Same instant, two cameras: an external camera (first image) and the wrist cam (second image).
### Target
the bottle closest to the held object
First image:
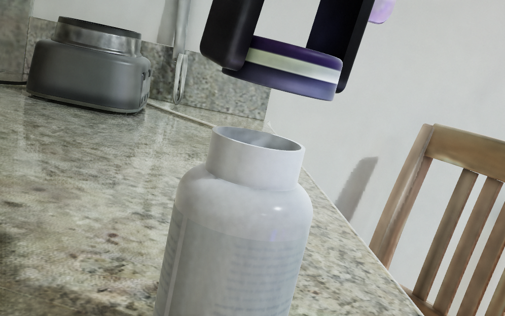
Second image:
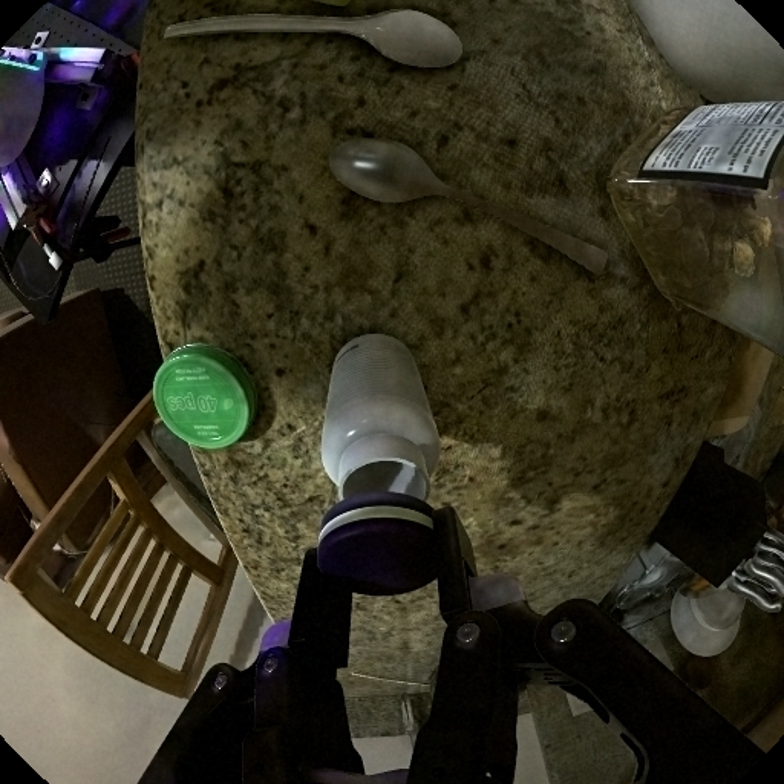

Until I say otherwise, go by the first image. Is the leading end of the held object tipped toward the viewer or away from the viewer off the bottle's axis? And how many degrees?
Toward, 1 degree

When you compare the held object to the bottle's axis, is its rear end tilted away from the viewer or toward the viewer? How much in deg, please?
Away, 1 degree

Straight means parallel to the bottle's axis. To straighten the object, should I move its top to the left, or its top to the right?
Top to the left

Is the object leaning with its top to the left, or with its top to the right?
Top to the right

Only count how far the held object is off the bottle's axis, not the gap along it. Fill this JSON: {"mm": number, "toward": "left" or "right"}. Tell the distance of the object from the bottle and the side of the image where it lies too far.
{"mm": 2.2, "toward": "right"}

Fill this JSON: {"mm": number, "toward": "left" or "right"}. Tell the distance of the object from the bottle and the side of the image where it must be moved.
{"mm": 2.2, "toward": "left"}

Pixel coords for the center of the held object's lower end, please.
(276, 86)

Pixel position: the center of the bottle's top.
(259, 138)

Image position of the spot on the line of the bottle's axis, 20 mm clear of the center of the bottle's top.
(271, 82)

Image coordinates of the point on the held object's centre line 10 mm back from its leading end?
(284, 58)

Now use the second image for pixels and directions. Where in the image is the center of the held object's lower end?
(381, 532)

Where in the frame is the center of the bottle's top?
(384, 492)

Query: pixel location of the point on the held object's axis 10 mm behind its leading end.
(382, 557)

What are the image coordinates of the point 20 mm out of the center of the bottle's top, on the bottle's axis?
(388, 534)

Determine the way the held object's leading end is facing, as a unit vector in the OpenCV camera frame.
[-0.04, -0.49, 0.87]

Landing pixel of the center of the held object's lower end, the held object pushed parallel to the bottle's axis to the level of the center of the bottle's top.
(378, 492)

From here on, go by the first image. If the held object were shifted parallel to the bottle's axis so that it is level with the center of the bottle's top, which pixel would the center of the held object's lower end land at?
(265, 139)

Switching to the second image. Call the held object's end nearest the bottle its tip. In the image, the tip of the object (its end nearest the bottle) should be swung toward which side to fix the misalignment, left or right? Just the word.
left
